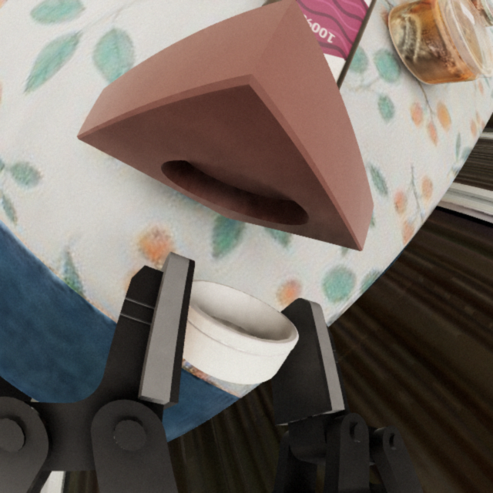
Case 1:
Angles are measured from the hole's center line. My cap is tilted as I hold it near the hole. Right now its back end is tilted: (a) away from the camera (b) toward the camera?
a

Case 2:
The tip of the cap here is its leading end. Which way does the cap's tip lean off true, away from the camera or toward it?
Toward

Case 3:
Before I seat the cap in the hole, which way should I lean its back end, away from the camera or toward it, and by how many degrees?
Toward the camera, by 9 degrees.

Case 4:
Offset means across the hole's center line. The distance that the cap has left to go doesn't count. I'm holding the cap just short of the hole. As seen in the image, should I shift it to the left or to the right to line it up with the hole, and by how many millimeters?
To the left, 12.4 mm

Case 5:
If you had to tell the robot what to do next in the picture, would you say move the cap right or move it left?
I'd say move it left.

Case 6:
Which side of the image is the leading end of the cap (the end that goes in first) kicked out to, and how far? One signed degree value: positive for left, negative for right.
-4°

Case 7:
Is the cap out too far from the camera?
Yes
